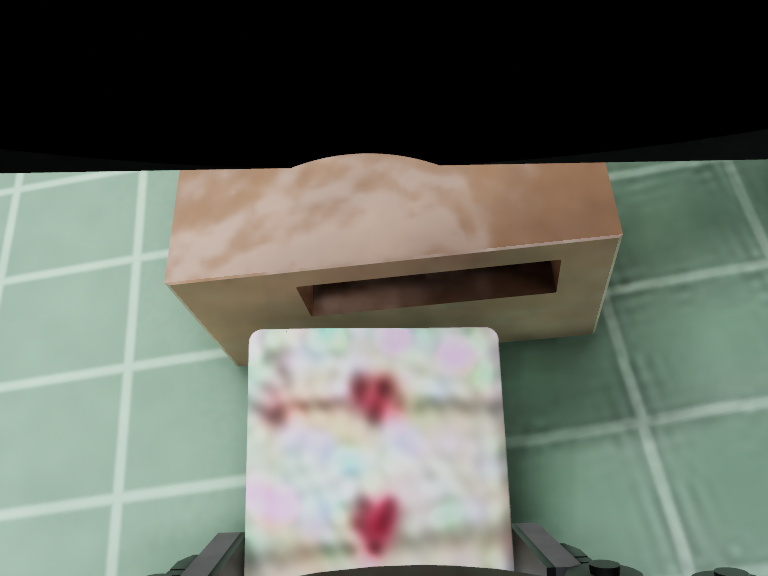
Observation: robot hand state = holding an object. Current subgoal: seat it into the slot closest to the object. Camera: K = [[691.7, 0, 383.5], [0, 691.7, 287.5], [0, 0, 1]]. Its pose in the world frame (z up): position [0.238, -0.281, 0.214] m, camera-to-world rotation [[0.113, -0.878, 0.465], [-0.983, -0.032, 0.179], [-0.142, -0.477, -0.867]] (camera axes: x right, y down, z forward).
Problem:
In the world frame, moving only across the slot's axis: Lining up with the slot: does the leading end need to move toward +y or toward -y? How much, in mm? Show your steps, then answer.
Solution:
Move to the right ≈ 13.9 mm, along [0.15, -0.98, -0.10]
Move away from the viewer ≈ -4.0 mm, along [-0.01, 0.10, -1.00]
y: 13.9 × -0.98 + -4.0 × 0.1 = -14.0 mm
Answer: -y, 14.0 mm

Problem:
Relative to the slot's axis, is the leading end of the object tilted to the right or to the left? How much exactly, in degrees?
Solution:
Right, 1°

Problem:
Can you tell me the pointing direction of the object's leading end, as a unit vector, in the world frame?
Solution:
[0.96, 0.10, 0.25]

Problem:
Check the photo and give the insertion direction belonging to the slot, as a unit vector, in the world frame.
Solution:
[0.99, 0.15, 0.00]

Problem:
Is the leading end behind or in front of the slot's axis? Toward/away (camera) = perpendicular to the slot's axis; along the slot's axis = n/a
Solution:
Behind

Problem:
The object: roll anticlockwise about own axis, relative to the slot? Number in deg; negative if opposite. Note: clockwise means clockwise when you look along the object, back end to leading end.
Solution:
-9

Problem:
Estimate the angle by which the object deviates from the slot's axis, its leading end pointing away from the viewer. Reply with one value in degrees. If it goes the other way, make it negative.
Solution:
-15

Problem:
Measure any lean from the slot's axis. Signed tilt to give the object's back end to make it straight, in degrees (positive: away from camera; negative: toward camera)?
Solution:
-15°

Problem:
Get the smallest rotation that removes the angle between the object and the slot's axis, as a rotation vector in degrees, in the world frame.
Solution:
[-2, 15, 3]
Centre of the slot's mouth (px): [428, 289]
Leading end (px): [372, 331]
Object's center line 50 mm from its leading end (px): [377, 552]
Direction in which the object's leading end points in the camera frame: [-0.03, -0.97, 0.24]
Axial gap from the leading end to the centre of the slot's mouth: 8.4 mm
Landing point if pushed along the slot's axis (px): [372, 300]
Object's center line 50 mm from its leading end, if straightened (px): [379, 551]
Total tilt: 15°
